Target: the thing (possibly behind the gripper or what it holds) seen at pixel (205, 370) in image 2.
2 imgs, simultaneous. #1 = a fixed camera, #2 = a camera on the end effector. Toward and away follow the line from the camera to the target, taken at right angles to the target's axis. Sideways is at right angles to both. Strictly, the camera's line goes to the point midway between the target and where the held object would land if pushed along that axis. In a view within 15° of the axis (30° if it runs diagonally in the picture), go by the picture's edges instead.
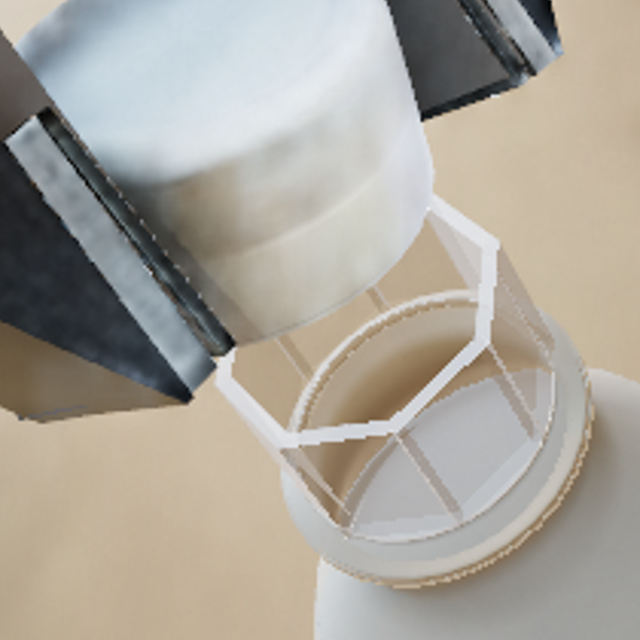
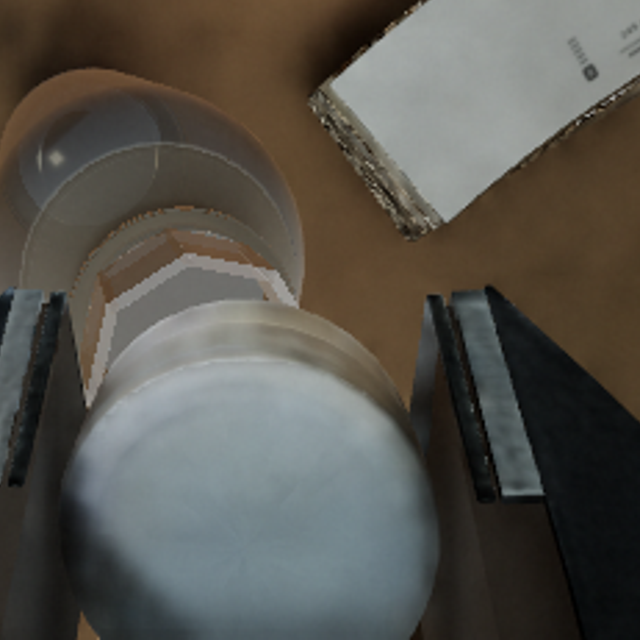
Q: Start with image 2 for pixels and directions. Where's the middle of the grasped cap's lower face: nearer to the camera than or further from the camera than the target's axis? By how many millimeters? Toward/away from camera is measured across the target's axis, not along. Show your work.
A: Image 2: leading end at [246, 456], target at [205, 370]
Image 1: leading end at [242, 218], target at [356, 311]
Let g be the gap along the axis, d the offset away from image 2's camera, and s the offset to the right in image 2
s ≈ -0.5 mm
In image 2 it looks 9.3 mm out along the axis: 0.37 g + 0.93 d + 0.01 s = 9.3
In image 1 it looks 11.5 mm out along the axis: 0.7 g + 0.44 d - 0.56 s = 11.5
Solving: g = 13.0 mm, d = 4.8 mm
Final answer: 4.8 mm further

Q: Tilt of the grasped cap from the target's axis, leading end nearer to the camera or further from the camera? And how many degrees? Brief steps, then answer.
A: Leading end at [246, 456]
10 mm back along its center line: [245, 502]
If it were straight, that would be at [272, 504]
The difference has a component of 13.0 px nearer to the camera
At about 10.33 px/mm, that's 13.0 / 10.33 = 1.3 mm
Its tail end leans asin(1.3 / 10) = 7° that way, so its leading end points further from the camera
Final answer: 7 deg further

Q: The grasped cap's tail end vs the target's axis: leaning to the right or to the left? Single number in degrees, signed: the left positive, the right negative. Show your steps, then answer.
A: Leading end at [246, 456]
10 mm back along its center line: [245, 502]
If it were straight, that would be at [272, 504]
The difference has a component of 22.8 px to the left
At about 11.25 px/mm, that's 22.8 / 11.25 = 2.0 mm
Its tail end leans asin(2.0 / 10) = 12° that way, so its leading end points to the right
Final answer: 12
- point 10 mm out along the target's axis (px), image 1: [308, 239]
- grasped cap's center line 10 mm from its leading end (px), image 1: [209, 119]
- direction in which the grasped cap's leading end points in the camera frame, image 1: [0.21, 0.84, 0.50]
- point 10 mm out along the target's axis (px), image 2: [223, 403]
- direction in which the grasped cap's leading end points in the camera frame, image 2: [0.13, -0.14, 0.98]
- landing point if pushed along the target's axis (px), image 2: [220, 407]
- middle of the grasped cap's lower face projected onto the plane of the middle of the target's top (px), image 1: [308, 311]

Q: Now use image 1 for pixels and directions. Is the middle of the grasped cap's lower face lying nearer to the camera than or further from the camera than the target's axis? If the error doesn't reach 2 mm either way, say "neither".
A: further

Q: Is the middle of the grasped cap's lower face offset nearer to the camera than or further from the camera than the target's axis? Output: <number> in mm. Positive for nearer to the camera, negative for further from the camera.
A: -3.4
